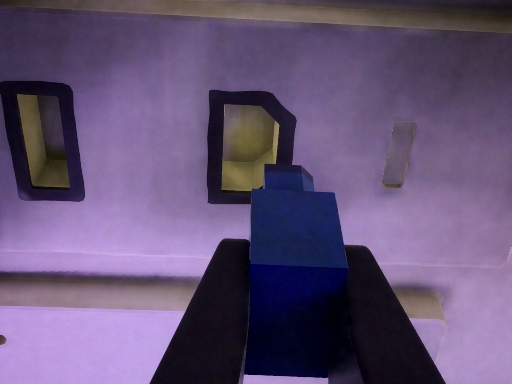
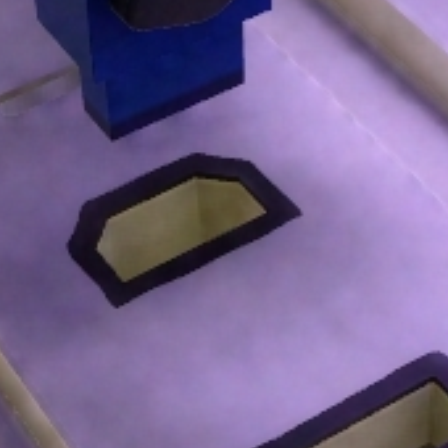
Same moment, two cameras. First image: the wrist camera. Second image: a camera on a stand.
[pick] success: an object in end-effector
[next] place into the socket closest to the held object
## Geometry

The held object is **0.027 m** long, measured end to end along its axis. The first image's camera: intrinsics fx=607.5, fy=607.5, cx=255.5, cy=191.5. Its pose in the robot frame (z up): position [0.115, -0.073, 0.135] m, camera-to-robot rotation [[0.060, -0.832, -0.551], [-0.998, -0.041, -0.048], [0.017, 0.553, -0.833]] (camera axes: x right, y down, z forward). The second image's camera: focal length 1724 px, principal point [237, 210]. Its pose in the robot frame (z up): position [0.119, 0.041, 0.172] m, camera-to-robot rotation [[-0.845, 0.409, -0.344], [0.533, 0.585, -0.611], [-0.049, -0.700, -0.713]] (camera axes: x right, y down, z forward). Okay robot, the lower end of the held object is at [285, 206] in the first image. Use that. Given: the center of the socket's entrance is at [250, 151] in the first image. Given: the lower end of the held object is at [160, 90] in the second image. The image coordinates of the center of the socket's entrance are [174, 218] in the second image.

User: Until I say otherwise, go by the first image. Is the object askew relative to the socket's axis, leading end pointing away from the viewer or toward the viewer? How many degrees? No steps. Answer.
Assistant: Toward, 1 deg
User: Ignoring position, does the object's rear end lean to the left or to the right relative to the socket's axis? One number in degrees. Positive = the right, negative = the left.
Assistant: -1
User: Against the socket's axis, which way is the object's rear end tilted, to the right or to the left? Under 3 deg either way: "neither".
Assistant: neither
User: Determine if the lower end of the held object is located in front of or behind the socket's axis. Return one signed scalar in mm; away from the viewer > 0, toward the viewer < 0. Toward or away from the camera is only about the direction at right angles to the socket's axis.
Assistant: 3.5
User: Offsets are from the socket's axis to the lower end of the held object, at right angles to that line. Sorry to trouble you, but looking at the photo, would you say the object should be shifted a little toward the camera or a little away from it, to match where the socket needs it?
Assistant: toward
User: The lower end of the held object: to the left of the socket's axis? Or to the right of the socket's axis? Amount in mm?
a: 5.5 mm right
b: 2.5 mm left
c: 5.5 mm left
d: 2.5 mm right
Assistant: a
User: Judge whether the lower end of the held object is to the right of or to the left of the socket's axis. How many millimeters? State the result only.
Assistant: Right, 5.5 mm
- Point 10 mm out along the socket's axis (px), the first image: [250, 181]
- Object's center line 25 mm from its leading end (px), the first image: [291, 316]
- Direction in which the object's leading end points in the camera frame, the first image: [0.01, -0.57, 0.82]
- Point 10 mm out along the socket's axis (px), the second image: [167, 152]
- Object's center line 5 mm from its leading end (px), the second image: [157, 54]
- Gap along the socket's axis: 12.8 mm
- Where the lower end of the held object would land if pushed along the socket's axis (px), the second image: [169, 176]
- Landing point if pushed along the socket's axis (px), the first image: [281, 166]
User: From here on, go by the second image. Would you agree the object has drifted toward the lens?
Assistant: No
